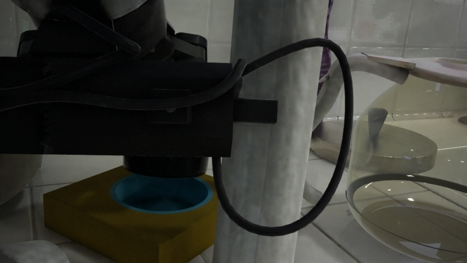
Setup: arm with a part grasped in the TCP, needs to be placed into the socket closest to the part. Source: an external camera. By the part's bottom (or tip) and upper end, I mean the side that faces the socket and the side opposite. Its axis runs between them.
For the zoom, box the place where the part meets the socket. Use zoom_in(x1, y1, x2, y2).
zoom_in(60, 93, 230, 263)
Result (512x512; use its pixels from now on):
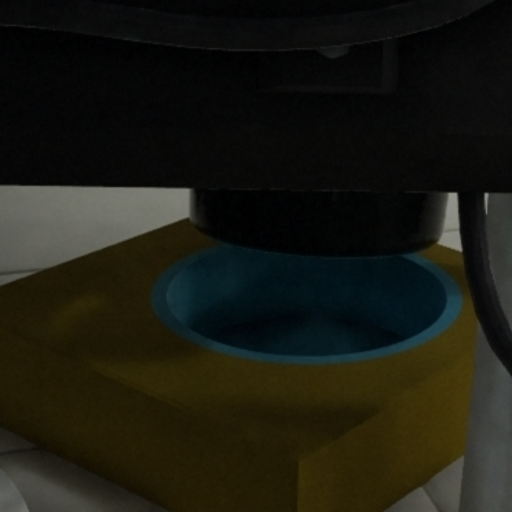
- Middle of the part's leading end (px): x=317, y=234
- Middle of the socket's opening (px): x=308, y=292
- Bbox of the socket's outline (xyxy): [166, 240, 446, 356]
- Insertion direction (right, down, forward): [-0.07, 0.95, 0.29]
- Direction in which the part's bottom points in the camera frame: [-0.09, 0.99, 0.10]
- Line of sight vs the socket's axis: 65.5 degrees
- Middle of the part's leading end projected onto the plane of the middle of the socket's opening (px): x=315, y=272
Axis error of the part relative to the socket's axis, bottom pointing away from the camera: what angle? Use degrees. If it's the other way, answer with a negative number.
-11.1
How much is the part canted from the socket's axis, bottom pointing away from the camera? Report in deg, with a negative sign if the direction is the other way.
-11.1
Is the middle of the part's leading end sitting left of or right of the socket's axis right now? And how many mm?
1.8 mm right
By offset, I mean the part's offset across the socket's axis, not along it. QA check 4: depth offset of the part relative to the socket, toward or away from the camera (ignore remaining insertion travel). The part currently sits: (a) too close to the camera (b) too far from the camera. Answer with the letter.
b
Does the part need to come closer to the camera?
Yes.
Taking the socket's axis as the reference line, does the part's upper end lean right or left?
Right
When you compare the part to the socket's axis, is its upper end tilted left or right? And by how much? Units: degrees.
2.3 degrees right
